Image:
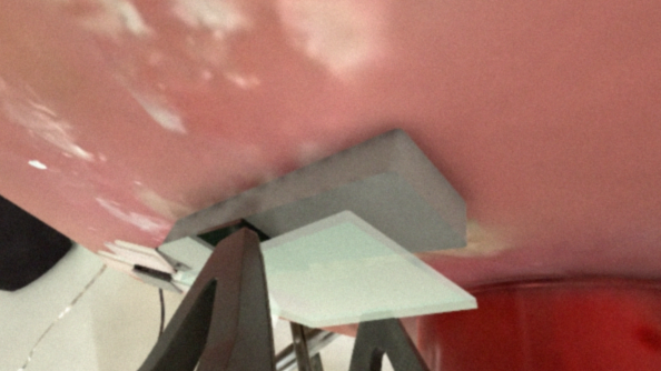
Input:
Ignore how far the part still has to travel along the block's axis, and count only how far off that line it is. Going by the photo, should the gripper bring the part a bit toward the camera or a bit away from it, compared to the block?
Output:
A bit away from the camera, 19.3 mm.

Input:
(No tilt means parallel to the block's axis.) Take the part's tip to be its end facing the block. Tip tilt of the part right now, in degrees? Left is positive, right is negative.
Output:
+10°

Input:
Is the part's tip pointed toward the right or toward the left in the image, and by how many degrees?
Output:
Toward the left, 10°

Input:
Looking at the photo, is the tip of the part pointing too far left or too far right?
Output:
It's pointing too far left.
